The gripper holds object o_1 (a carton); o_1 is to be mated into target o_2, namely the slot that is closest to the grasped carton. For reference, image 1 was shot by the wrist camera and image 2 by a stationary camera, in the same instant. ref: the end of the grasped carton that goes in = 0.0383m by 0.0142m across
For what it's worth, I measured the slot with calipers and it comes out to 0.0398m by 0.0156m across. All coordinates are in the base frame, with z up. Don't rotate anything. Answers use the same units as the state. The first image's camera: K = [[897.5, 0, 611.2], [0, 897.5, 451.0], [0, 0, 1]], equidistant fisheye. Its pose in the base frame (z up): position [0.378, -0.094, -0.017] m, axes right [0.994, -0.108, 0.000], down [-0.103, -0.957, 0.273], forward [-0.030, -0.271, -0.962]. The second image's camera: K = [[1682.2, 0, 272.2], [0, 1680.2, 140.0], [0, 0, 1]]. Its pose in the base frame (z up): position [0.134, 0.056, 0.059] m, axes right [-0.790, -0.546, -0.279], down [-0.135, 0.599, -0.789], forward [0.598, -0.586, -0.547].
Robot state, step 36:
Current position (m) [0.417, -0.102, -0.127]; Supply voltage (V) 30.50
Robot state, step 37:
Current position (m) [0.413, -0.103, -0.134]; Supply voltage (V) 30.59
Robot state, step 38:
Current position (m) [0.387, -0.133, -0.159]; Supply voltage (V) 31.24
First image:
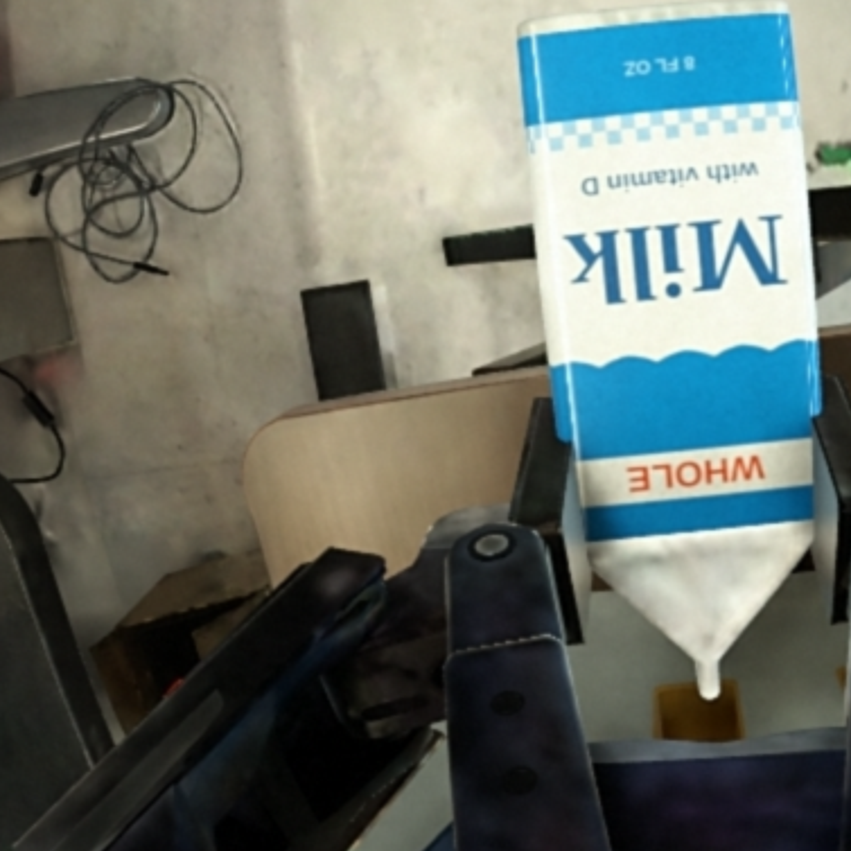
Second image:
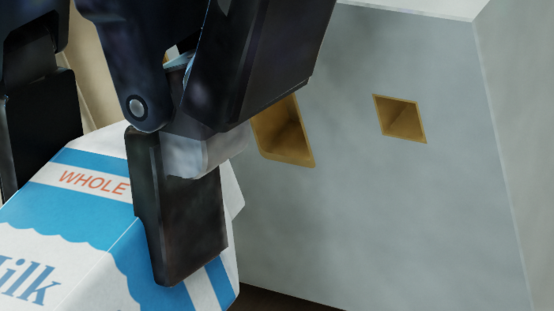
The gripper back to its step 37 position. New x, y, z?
[0.413, -0.103, -0.134]
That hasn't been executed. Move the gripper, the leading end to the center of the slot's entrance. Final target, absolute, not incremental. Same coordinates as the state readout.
[0.385, -0.152, -0.157]
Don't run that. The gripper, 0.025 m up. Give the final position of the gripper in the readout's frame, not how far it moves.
[0.387, -0.133, -0.134]
